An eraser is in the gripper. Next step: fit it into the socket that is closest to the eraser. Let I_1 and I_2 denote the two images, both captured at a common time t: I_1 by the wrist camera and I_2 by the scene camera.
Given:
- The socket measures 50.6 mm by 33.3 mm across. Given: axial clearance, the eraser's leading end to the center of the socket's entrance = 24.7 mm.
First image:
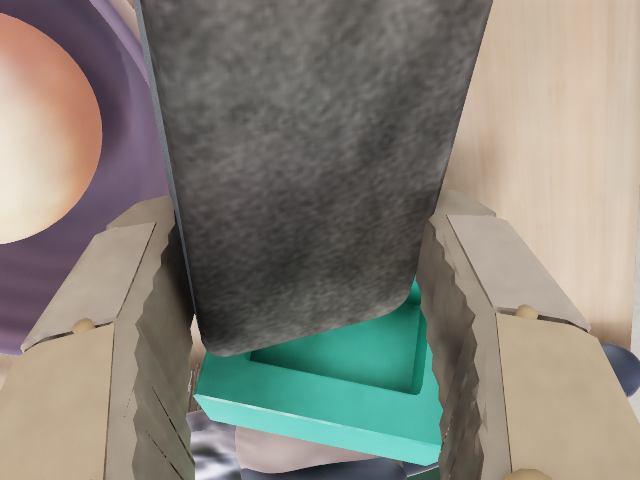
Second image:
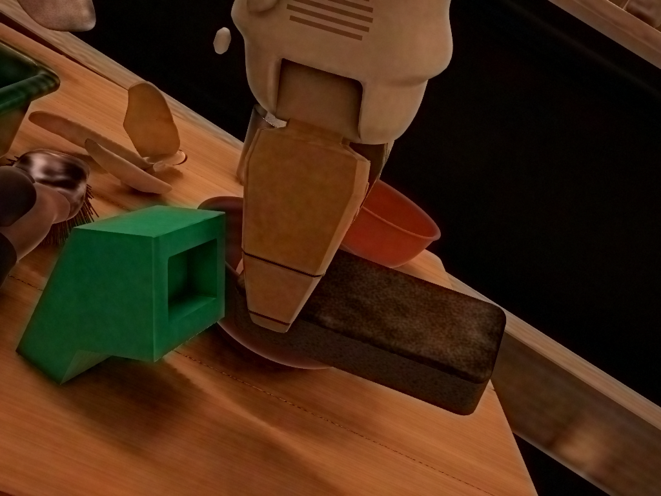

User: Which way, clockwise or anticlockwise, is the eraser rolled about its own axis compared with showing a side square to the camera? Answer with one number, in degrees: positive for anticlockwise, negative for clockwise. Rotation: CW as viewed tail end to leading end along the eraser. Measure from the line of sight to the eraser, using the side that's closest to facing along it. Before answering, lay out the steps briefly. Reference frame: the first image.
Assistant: Across its leading end, its midline runs from (205, 307) to (370, 267)
Square to the camera, that would run from (204, 284) to (376, 288)
So it's rolled about 18° anticlockwise
=> 18
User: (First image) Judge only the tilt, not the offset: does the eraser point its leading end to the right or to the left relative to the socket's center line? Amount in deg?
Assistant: right, 2°
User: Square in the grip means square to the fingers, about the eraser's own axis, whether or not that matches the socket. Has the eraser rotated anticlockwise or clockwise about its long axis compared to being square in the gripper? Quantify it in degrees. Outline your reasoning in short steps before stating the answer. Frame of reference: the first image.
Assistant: Across its leading end, its midline runs from (205, 307) to (370, 267)
Square in the fingers, that would run from (204, 286) to (376, 287)
So it's rolled about 17° anticlockwise
=> anticlockwise, 17°
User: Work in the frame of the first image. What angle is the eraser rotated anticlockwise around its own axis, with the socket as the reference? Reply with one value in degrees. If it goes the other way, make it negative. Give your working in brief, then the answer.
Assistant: Across its leading end, its midline runs from (205, 307) to (370, 267)
Matched to the socket, that would run from (208, 271) to (375, 302)
So it's rolled about 29° anticlockwise
=> 29
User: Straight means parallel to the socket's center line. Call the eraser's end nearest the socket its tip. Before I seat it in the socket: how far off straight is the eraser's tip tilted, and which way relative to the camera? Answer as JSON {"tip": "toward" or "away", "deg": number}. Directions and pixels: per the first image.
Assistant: {"tip": "toward", "deg": 14}
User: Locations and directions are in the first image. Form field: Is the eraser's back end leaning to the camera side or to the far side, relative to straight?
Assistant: The back end leans 14° to the far side.
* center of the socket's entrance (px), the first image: (341, 321)
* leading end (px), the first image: (291, 286)
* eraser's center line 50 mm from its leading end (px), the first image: (295, 126)
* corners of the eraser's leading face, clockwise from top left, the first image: (193, 258), (349, 224), (394, 316), (219, 363)
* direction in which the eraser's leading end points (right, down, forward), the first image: [-0.05, 0.65, 0.76]
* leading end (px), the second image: (251, 274)
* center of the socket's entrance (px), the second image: (194, 279)
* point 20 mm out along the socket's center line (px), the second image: (230, 284)
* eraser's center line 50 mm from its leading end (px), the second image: (341, 308)
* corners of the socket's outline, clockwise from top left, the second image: (167, 257), (217, 237), (216, 297), (168, 325)
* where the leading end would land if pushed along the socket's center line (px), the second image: (207, 268)
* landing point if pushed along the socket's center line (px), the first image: (290, 318)
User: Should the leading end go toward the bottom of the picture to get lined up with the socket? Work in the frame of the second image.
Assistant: yes
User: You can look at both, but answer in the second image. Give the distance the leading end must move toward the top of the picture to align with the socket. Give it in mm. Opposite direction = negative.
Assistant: -6.4
